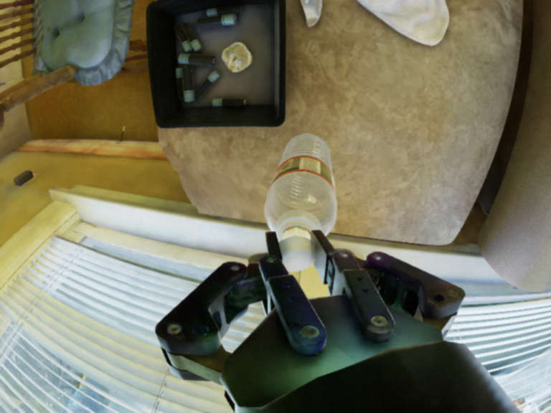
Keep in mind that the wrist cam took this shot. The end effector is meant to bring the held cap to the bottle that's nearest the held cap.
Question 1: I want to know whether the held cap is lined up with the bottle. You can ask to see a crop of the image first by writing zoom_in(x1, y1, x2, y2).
zoom_in(240, 180, 340, 280)
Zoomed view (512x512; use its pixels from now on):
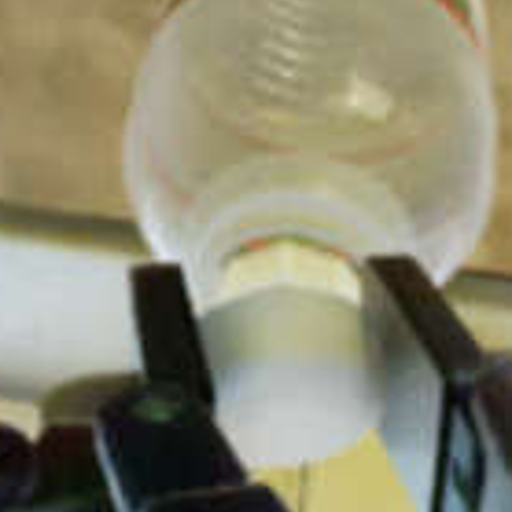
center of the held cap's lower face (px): [274, 352]
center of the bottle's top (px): [286, 337]
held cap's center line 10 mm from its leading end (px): [285, 413]
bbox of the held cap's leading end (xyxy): [170, 286, 377, 410]
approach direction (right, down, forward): [0.15, -0.53, 0.83]
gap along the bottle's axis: 0.73 cm
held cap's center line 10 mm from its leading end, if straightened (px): [267, 403]
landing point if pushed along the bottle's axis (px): [279, 318]
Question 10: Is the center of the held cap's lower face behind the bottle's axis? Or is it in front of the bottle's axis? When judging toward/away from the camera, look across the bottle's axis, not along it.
in front
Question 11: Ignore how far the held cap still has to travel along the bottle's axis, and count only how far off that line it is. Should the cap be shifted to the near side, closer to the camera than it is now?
No
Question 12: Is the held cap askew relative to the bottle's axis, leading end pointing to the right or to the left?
left
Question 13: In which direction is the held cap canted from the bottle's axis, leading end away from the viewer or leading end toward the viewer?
toward
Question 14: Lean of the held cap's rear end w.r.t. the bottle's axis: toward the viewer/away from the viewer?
away
